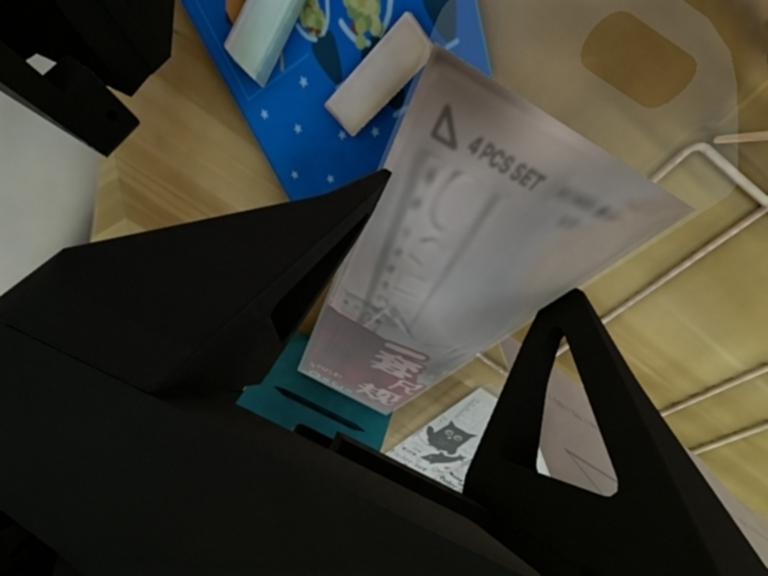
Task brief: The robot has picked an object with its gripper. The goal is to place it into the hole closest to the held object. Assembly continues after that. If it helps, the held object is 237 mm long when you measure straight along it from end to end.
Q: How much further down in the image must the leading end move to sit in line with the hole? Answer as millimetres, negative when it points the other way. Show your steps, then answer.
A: Leading end at (342, 393), hole at (319, 409)
Gap along the axis ≈ 9.8 mm
Pushed straight in, it lands at (339, 395)
Its miss has a component of 15.1 px up in the image
Scale that way ≈ 1.28 px/mm
Offset = 15.1 / 1.28 = 11.8 mm
=> 11.8

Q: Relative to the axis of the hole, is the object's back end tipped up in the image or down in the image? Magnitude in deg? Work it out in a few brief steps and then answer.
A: Leading end at (342, 393)
50 mm back along its center line: (361, 371)
If it were straight, that would be at (358, 377)
The difference has a component of 6.5 px up in the image
At about 1.47 px/mm, that's 6.5 / 1.47 = 4.4 mm
Its back end leans asin(4.4 / 50) = 5° that way, so its leading end points down in the image
=> up, 5 degrees

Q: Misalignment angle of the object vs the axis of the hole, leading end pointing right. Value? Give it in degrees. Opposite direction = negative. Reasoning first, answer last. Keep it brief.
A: Leading end at (342, 393)
50 mm back along its center line: (361, 371)
If it were straight, that would be at (358, 377)
The difference has a component of 2.9 px right
At about 1.4 px/mm, that's 2.9 / 1.4 = 2.1 mm
Its back end leans asin(2.1 / 50) = 2° that way, so its leading end points left
=> -2
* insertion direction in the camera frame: [-0.34, 0.53, 0.77]
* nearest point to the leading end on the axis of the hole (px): (321, 407)
